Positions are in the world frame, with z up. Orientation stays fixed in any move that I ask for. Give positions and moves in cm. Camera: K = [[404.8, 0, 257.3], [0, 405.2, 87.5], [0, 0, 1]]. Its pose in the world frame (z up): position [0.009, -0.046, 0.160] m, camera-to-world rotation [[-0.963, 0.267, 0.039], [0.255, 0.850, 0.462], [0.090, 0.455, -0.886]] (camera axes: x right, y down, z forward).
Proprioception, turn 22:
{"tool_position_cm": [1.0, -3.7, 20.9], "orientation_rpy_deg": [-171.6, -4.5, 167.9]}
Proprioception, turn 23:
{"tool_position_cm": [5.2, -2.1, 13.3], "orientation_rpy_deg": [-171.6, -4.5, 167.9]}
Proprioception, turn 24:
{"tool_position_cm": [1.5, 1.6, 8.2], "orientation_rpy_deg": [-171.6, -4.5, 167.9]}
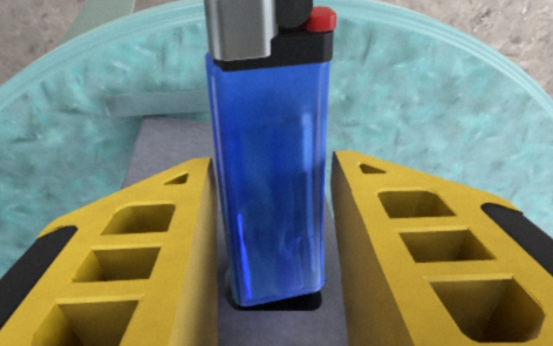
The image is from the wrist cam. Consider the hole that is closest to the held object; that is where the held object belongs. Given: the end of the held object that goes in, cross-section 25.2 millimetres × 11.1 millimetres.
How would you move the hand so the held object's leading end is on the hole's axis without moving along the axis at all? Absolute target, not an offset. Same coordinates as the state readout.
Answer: [1.5, 1.6, 8.0]
